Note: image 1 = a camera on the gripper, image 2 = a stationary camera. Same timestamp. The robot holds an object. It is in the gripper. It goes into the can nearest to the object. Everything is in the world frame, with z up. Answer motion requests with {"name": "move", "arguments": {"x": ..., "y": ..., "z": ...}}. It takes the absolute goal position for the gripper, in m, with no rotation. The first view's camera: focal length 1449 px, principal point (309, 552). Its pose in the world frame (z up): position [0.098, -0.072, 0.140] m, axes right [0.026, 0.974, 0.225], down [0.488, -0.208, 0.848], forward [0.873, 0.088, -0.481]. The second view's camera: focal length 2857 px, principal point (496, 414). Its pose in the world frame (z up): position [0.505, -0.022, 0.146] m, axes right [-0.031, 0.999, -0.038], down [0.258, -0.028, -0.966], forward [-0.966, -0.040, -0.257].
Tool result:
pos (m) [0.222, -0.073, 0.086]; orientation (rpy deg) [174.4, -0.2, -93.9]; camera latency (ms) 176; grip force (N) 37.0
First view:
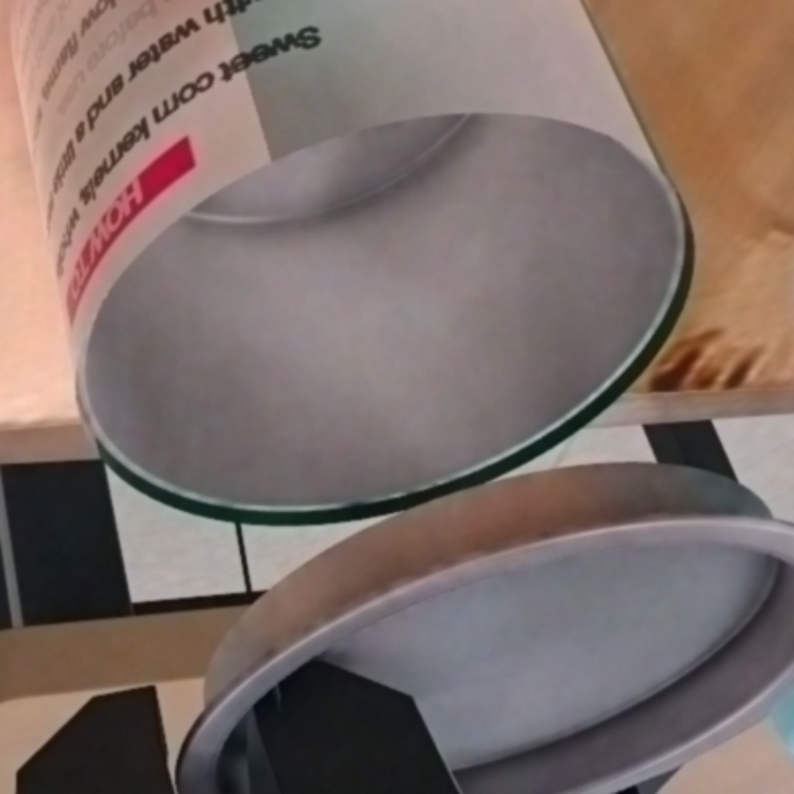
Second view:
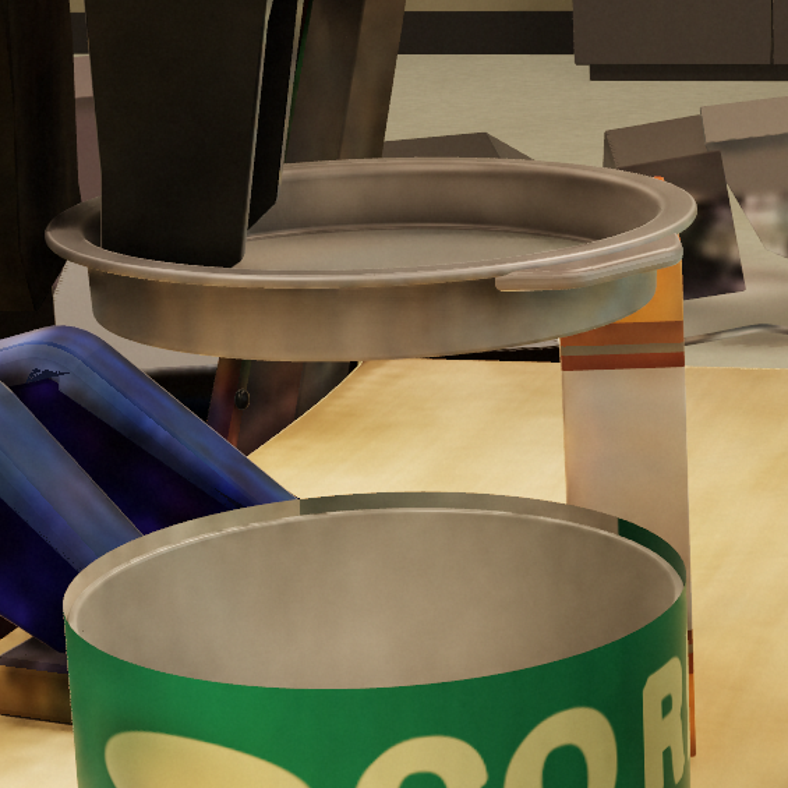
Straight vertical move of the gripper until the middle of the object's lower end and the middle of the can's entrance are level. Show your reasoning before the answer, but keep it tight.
Now at [0.222, -0.073, 0.086]
Move by [0.000, 0.000, -0.033]
x: 0.222 + 0.000 = 0.222
y: -0.073 + 0.000 = -0.073
z: 0.086 - 0.033 = 0.053
Answer: {"name": "move", "arguments": {"x": 0.222, "y": -0.073, "z": 0.053}}
